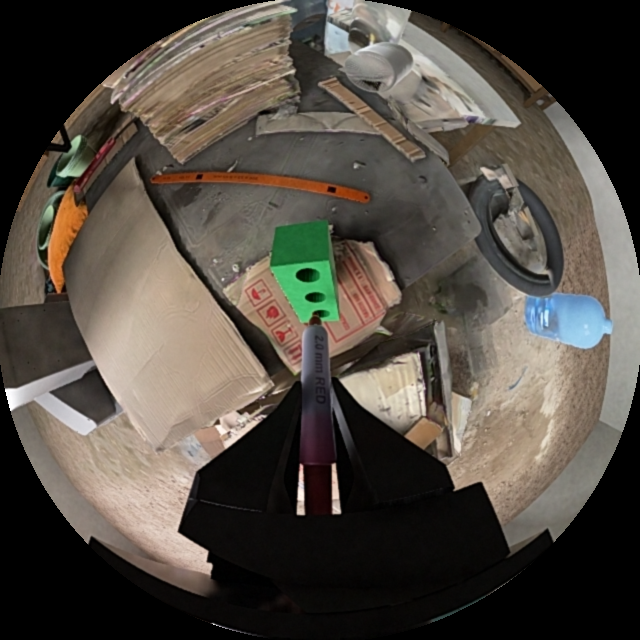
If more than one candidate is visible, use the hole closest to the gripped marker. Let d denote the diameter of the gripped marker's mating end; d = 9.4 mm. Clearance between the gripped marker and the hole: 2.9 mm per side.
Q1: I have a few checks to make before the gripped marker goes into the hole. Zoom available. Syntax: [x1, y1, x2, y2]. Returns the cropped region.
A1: [270, 260, 370, 360]
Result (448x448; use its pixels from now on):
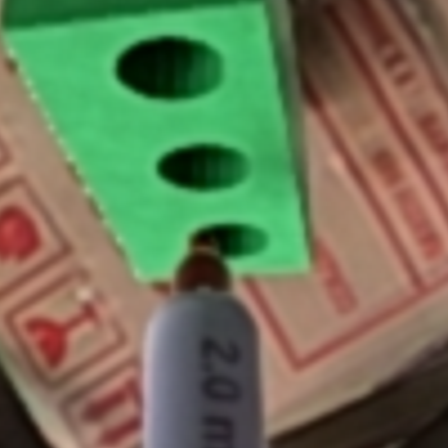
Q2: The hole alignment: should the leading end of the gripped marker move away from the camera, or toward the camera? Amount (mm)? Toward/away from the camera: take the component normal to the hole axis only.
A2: 2 mm toward
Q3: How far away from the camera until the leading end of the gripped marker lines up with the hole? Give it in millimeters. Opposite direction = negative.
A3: -2
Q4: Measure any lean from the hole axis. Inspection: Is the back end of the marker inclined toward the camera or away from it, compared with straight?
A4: The back end is inclined 17° toward the camera.
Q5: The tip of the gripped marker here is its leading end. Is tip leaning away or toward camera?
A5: away
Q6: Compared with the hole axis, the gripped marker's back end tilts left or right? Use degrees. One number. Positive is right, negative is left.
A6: 1
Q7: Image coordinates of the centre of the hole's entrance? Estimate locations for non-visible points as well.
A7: [204, 168]
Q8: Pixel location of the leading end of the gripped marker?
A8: [202, 231]
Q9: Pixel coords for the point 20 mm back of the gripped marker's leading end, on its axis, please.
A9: [203, 336]
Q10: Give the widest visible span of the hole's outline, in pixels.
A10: 97
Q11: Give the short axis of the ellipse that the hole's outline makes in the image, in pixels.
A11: 47
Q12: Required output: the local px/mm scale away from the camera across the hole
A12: 3.1
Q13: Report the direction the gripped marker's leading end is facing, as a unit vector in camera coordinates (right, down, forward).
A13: [-0.02, -0.76, 0.65]
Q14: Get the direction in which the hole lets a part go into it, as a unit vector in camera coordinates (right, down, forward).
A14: [-0.01, -0.92, 0.40]
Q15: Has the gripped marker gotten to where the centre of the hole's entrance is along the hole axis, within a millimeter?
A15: no
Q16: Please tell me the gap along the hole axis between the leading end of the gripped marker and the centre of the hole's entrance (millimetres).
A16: 10
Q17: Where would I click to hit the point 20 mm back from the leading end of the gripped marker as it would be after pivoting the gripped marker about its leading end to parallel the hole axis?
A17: [201, 355]
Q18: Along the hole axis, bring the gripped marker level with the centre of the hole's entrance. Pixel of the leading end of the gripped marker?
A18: [202, 174]
